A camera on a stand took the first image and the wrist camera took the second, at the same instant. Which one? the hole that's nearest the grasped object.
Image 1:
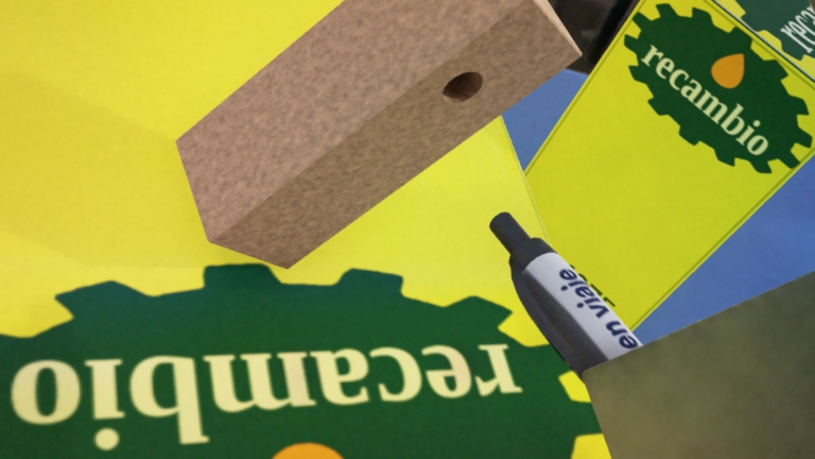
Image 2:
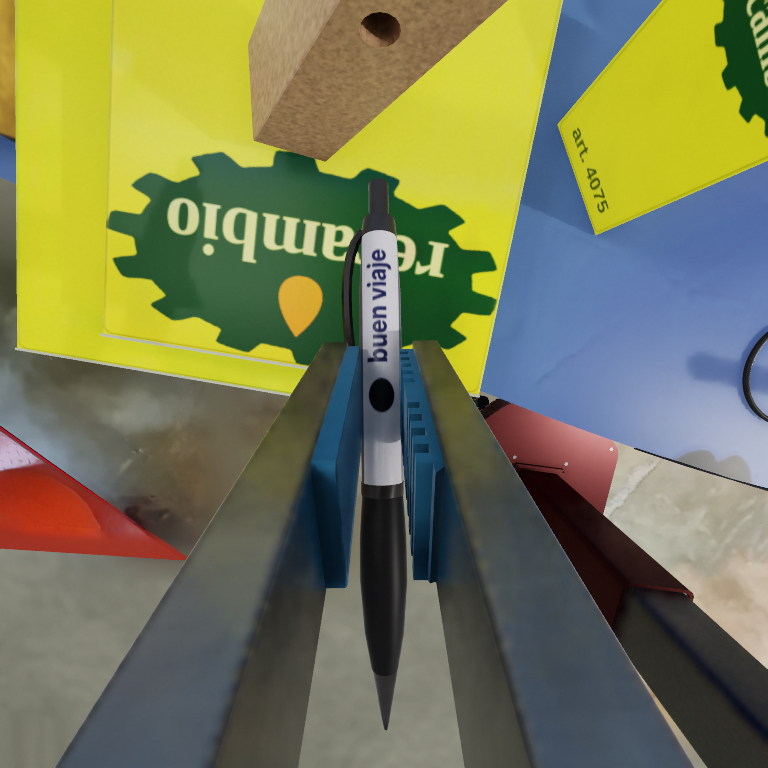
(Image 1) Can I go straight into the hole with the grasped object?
No. Swing the grasped object's tail end 10° to the left and 10° away from the viewer, pivoting on its leading end. Shift the grasped object 6.2 mm to the right and 6.2 mm toward the viewer. Then slide it straight in.

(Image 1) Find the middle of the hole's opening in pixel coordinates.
[462, 87]

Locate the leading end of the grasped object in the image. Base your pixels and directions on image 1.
[500, 221]

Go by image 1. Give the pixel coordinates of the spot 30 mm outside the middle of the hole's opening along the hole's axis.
[524, 199]

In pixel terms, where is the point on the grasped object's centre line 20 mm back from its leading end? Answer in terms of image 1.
[555, 288]

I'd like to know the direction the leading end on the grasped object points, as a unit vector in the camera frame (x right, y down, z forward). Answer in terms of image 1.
[-0.46, -0.63, 0.63]

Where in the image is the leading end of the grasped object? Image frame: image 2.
[378, 184]

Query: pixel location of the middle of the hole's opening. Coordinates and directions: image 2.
[380, 30]

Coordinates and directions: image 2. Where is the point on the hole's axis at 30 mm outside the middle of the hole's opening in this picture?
[380, 175]

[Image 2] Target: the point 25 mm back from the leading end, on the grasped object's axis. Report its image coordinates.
[379, 276]

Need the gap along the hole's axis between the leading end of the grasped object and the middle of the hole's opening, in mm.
28.8 mm

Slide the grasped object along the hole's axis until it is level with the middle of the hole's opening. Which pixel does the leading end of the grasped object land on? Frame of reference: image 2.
[378, 60]

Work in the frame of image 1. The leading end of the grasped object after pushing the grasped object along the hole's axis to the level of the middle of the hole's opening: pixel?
[444, 116]

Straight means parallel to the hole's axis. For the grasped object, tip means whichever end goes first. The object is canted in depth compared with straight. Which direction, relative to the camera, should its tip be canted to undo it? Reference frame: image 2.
Toward the camera

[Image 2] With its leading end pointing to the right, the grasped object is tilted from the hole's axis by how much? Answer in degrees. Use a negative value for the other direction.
-1
